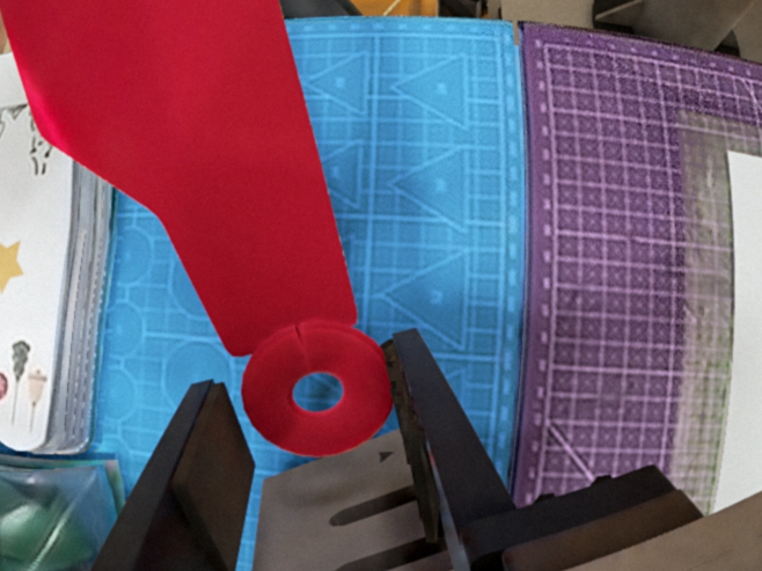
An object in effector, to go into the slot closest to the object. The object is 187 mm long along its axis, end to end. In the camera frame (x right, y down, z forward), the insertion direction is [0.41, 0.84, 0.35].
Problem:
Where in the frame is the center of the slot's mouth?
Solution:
(392, 500)
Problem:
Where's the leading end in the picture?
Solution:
(347, 451)
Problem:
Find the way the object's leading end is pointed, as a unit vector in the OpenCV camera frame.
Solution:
[0.41, 0.88, 0.24]
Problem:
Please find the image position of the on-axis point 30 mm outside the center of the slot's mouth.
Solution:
(353, 422)
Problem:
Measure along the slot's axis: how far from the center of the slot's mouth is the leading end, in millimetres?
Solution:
24.3 mm
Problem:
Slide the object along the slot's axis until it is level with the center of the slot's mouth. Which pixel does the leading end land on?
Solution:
(380, 513)
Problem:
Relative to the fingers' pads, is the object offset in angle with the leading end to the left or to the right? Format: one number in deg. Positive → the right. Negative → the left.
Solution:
9
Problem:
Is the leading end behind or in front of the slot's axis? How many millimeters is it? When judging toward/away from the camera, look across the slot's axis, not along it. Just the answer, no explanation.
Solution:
2.7 mm in front
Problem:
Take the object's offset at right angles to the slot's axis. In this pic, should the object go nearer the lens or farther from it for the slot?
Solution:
Farther
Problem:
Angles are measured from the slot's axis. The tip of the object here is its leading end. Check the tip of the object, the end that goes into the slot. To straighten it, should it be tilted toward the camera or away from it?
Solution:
Away from it
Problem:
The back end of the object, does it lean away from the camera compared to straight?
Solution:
Yes
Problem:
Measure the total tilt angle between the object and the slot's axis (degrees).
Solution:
6
